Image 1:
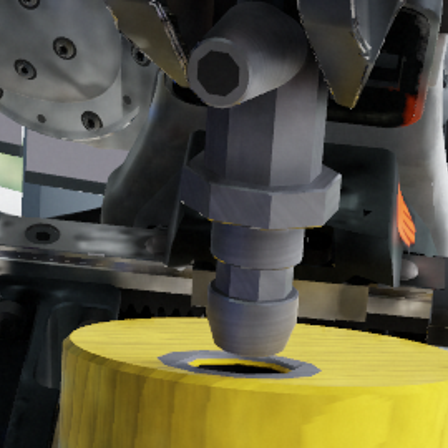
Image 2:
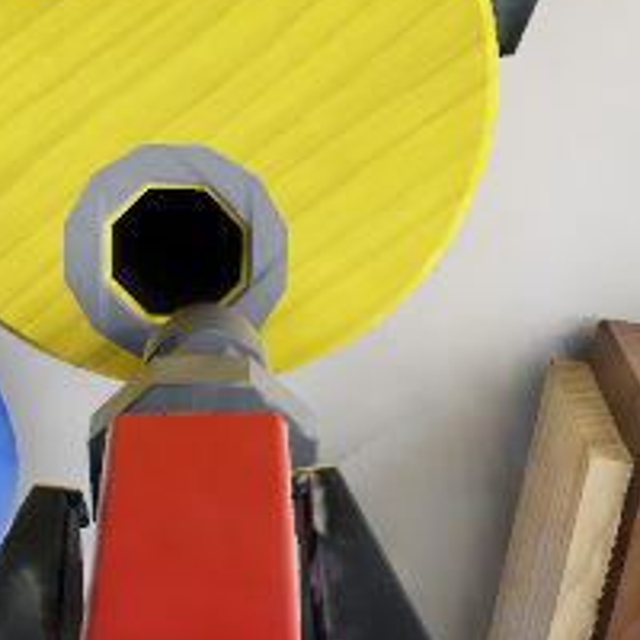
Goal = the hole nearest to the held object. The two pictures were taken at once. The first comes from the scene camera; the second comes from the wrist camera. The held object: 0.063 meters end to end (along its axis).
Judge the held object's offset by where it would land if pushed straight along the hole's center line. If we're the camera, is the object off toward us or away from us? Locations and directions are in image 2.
away from us
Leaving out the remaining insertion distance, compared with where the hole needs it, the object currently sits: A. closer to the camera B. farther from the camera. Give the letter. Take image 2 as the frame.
B
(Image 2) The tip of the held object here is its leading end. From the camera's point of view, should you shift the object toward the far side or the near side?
The near side
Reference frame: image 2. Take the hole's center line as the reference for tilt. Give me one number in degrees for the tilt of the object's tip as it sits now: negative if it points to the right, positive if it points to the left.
+8°
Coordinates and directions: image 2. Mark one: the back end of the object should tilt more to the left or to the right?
left
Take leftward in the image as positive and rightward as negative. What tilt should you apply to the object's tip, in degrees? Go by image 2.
-8°
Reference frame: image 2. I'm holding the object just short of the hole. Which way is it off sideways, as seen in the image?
Right.
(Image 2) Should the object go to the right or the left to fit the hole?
It should go to the left.
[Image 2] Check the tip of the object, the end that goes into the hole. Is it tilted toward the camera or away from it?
Toward the camera
